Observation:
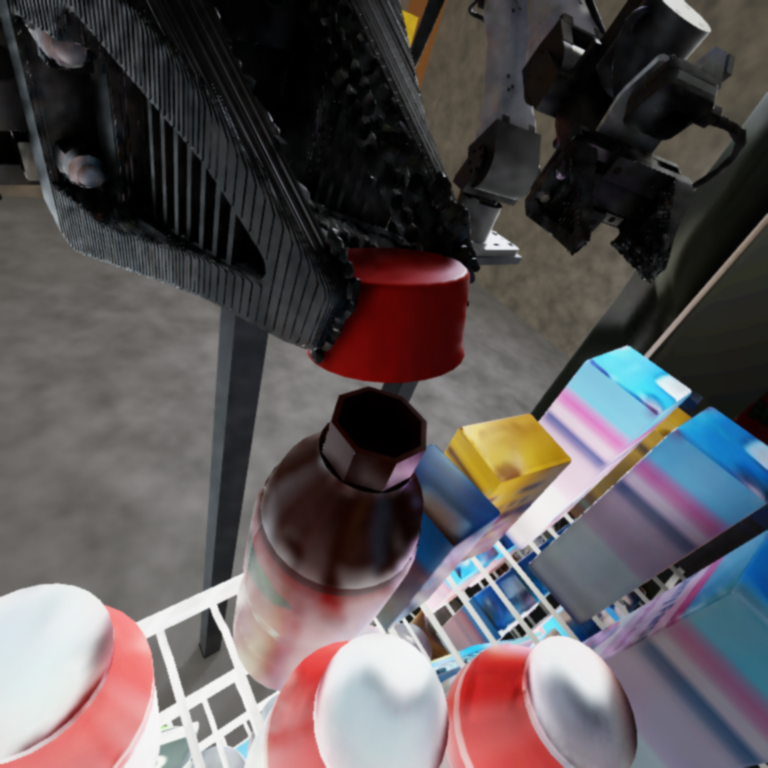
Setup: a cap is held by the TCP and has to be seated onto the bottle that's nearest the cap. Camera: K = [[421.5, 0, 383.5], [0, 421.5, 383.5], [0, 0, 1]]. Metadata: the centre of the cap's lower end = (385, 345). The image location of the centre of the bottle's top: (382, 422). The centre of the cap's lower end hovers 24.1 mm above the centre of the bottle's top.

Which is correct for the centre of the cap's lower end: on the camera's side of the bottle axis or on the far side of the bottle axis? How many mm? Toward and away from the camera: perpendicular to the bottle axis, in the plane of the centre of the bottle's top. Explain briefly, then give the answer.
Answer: Bottom at (385, 345), bottle at (382, 422)
Gap along the axis ≈ 24.1 mm
Pushed straight on, it lands at (354, 427)
Its miss has a component of 15.0 px towards the camera
Scale that way ≈ 2.94 px/mm
Offset = 15.0 / 2.94 = 5.1 mm
So: 5.1 mm to the camera's side

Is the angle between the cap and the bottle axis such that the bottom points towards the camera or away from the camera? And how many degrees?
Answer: 8 degrees towards
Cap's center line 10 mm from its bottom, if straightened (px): (401, 301)
